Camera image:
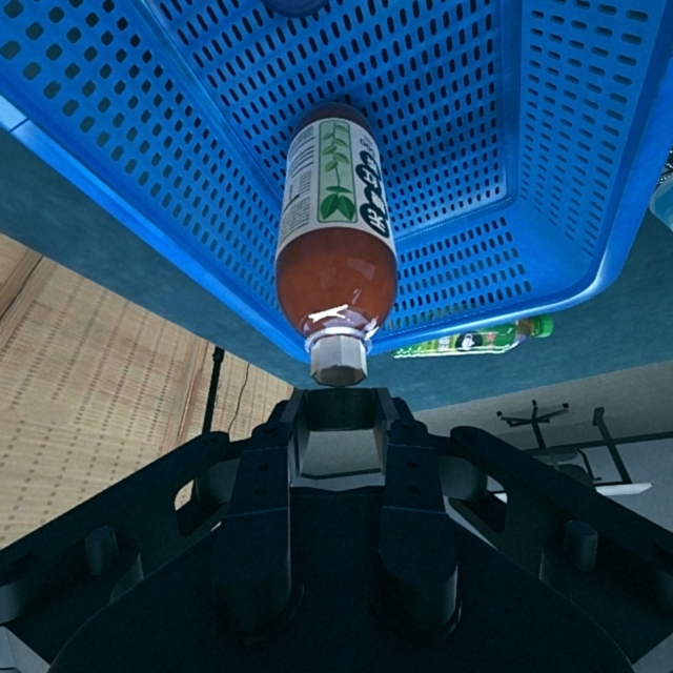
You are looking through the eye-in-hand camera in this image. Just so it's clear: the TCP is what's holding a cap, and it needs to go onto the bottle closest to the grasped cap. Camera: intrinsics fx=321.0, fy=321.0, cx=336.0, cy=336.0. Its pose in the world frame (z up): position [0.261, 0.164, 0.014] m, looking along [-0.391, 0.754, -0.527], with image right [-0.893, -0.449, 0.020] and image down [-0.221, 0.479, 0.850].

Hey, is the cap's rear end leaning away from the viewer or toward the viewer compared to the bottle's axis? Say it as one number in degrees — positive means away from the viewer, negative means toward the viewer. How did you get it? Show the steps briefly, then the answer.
Leading end at [339, 390]
10 mm back along its center line: [340, 413]
If it were straight, that would be at [340, 412]
The difference has a component of 2.2 px away from the viewer
At about 0.74 px/mm, that's 2.2 / 0.74 = 3.0 mm
Its rear end leans asin(3.0 / 10) = 17° that way, so its leading end points toward the viewer
=> 17
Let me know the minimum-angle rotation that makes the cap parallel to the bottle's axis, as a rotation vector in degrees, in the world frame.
[15, 8, 0]
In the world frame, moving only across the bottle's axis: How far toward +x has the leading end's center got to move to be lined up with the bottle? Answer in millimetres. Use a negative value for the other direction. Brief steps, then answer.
Move to the right ≈ -0.1 mm, along [-0.88, -0.47, 0.00]
Move away from the viewer ≈ -3.3 mm, along [-0.47, 0.88, 0.00]
x: -0.1 × -0.88 + -3.3 × -0.47 = 1.6 mm
=> 1.6
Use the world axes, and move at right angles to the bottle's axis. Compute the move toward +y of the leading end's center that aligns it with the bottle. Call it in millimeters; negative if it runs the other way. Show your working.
Move to the right ≈ -0.1 mm, along [-0.88, -0.47, 0.00]
Move away from the viewer ≈ -3.3 mm, along [-0.47, 0.88, 0.00]
y: -0.1 × -0.47 + -3.3 × 0.88 = -2.9 mm
=> -2.9
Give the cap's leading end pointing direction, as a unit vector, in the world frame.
[0.14, -0.26, -0.96]
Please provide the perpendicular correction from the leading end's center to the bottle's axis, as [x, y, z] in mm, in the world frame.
[1.6, -2.9, 0.0]
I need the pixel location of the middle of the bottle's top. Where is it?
[339, 376]
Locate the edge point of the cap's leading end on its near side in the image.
[339, 387]
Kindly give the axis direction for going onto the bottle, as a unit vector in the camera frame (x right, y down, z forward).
[-0.02, -0.85, 0.53]
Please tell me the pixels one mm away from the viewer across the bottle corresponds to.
0.9
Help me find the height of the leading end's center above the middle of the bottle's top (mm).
5.3
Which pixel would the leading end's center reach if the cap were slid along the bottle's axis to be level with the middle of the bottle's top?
[339, 379]
